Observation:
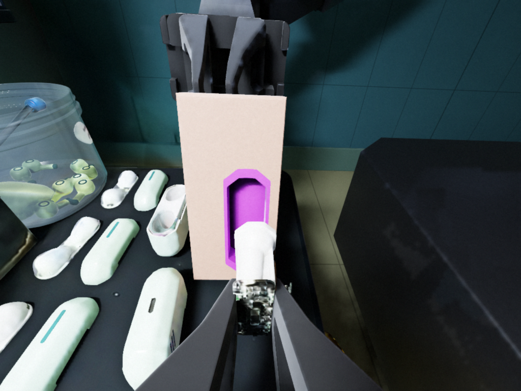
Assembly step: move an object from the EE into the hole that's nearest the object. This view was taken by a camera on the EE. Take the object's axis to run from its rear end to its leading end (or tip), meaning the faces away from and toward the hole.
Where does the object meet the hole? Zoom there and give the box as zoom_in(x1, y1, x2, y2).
zoom_in(130, 140, 370, 380)
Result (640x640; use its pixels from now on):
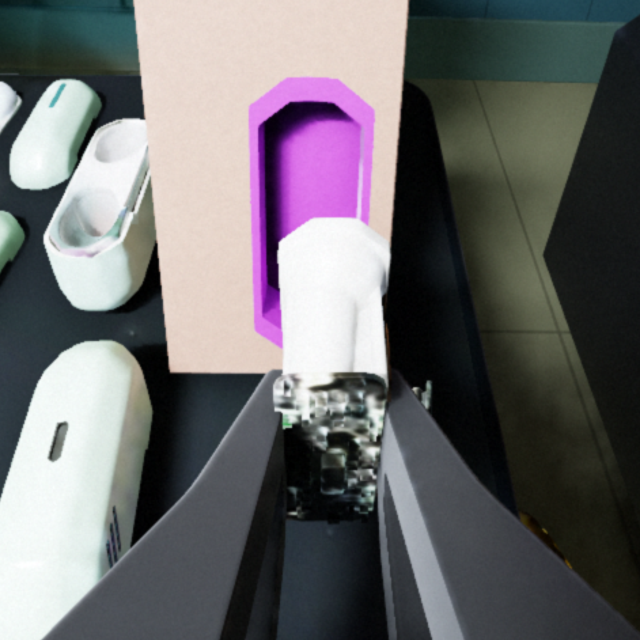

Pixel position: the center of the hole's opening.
(310, 229)

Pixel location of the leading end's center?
(332, 328)

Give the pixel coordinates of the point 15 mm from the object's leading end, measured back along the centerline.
(333, 408)

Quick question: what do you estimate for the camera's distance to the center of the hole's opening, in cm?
14.5 cm

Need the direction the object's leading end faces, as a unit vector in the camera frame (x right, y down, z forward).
[-0.02, -0.62, 0.78]

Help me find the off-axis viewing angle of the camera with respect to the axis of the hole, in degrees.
31.1

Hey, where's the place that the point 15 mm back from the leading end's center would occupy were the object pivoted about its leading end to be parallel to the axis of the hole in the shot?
(333, 392)

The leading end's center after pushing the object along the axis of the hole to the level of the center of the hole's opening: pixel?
(331, 230)

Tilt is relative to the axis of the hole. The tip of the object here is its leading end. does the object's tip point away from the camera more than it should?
no

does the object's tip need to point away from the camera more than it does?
yes

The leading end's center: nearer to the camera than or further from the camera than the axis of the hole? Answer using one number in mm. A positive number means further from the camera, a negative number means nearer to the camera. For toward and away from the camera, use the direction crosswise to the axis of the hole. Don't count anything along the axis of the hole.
0.4

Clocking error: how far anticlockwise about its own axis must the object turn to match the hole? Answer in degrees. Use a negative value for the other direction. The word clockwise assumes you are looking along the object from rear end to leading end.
-1.0
